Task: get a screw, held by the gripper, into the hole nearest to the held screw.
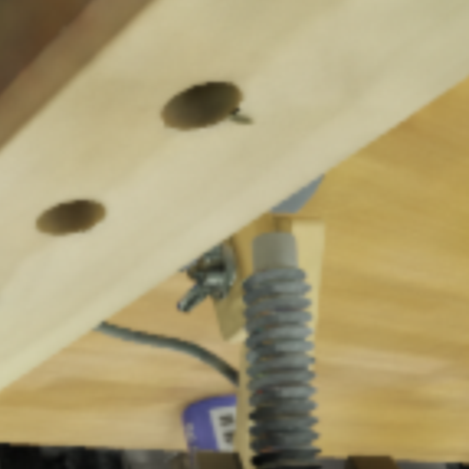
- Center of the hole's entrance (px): [202, 107]
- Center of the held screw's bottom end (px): [273, 238]
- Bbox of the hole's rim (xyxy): [161, 82, 242, 131]
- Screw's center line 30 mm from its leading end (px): [283, 416]
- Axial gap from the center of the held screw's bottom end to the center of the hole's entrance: 28.5 mm
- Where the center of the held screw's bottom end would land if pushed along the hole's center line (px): [232, 92]

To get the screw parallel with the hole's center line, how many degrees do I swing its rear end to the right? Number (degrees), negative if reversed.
12

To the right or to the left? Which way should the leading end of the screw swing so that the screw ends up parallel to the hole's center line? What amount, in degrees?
Left, 12°

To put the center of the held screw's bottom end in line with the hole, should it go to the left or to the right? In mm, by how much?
Left, 5.7 mm

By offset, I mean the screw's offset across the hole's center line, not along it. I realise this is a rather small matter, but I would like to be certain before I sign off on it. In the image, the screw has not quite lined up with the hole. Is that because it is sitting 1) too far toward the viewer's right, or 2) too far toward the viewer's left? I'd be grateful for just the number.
1

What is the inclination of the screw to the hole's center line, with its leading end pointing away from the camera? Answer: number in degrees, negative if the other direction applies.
-2

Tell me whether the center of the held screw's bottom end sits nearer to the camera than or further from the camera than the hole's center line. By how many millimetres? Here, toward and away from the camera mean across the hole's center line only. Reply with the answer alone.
Nearer, 1.8 mm

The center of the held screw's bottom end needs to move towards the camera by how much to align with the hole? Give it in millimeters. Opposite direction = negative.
-1.8
